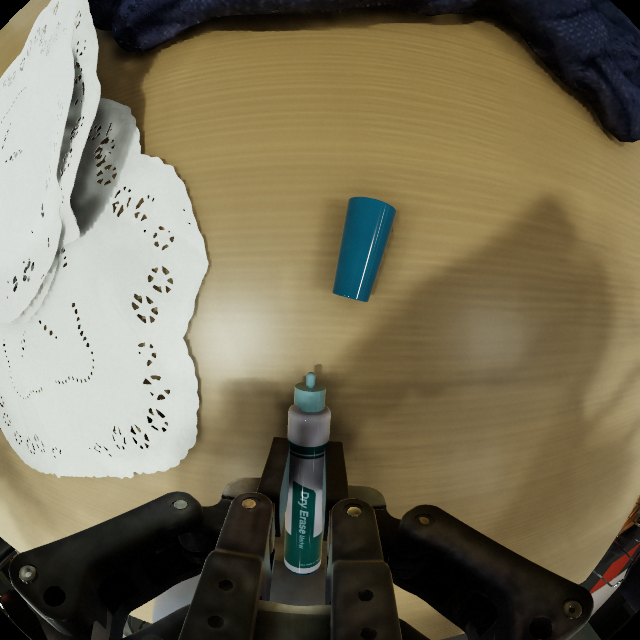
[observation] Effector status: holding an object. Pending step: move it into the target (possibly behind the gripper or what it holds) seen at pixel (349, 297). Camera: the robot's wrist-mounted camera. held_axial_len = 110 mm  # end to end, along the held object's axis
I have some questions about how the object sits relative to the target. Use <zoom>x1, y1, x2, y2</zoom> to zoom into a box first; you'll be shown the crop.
<zoom>200, 230, 430, 460</zoom>
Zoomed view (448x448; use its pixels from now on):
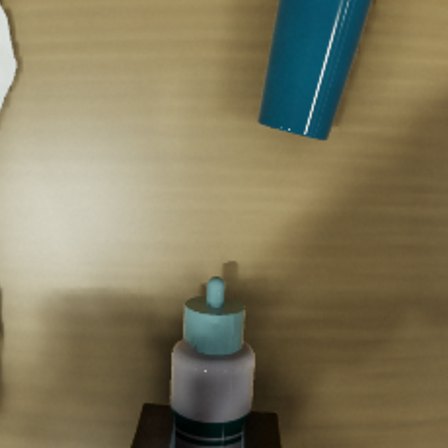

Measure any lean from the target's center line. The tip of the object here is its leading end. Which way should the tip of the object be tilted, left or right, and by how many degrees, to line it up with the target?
Right, 11 degrees

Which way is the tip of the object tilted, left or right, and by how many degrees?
Left, 11 degrees

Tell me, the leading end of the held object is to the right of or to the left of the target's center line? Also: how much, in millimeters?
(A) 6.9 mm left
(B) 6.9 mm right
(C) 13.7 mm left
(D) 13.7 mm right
A
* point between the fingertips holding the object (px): [209, 447]
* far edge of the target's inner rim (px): [291, 131]
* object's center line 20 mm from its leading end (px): [211, 371]

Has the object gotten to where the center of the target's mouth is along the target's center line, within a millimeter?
no
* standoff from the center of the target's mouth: 30.0 mm
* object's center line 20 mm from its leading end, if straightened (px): [193, 368]
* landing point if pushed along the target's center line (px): [255, 122]
